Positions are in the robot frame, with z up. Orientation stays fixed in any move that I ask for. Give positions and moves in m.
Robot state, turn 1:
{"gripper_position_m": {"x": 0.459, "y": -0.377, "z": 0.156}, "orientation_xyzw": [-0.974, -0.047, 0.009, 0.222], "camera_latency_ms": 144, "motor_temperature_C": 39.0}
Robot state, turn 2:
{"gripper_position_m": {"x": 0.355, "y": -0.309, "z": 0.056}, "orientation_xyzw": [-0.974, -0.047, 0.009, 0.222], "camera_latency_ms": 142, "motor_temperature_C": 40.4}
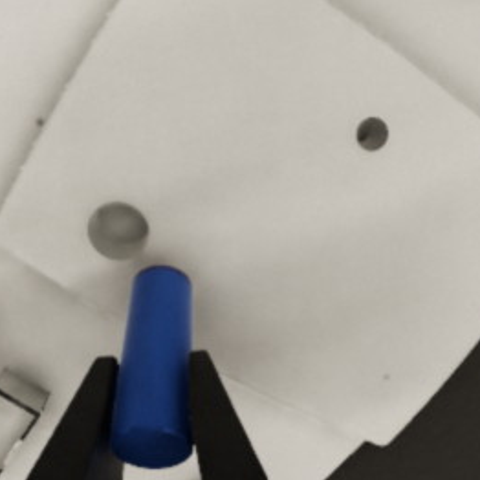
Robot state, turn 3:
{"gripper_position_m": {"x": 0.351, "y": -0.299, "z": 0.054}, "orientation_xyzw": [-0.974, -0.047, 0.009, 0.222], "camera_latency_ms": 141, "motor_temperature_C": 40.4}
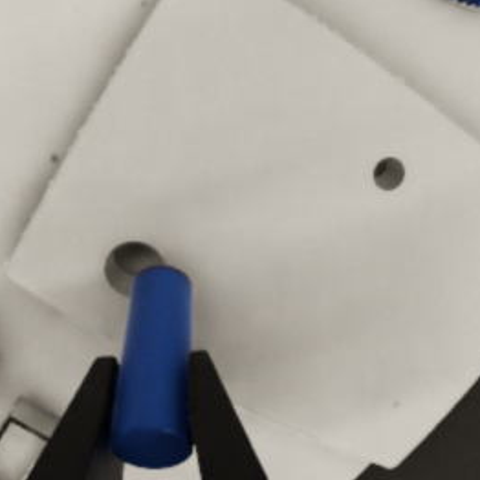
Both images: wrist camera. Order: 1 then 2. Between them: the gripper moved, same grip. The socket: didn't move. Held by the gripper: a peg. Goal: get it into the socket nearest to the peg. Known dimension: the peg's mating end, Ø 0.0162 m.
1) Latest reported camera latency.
141 ms
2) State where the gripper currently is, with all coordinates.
{"x": 0.351, "y": -0.299, "z": 0.054}
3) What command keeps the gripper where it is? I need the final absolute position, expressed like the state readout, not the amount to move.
{"x": 0.351, "y": -0.299, "z": 0.054}
